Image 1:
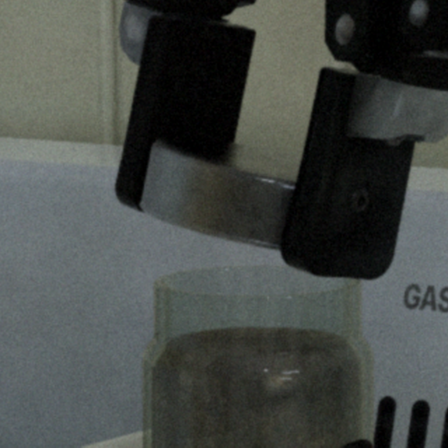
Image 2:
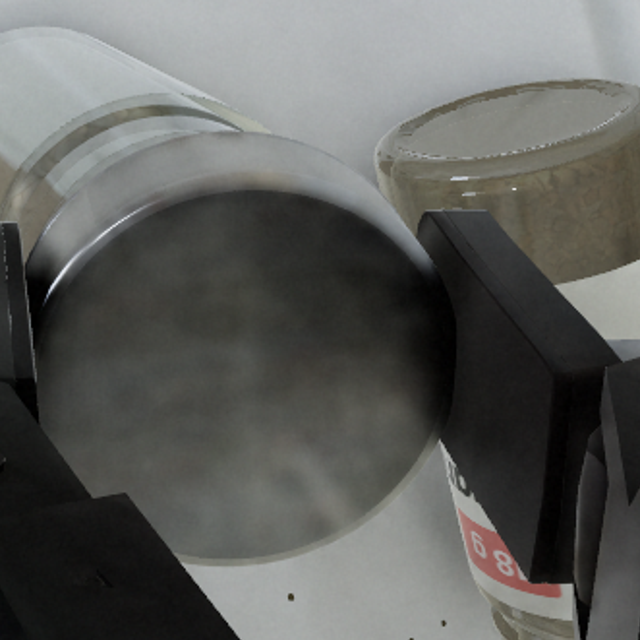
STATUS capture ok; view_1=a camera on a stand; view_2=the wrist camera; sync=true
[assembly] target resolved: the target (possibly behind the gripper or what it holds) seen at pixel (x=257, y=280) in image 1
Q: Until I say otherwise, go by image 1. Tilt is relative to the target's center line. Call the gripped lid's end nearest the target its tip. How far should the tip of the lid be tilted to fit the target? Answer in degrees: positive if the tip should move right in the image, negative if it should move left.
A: +11°

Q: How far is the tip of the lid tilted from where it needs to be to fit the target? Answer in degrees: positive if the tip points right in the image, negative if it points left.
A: -11°
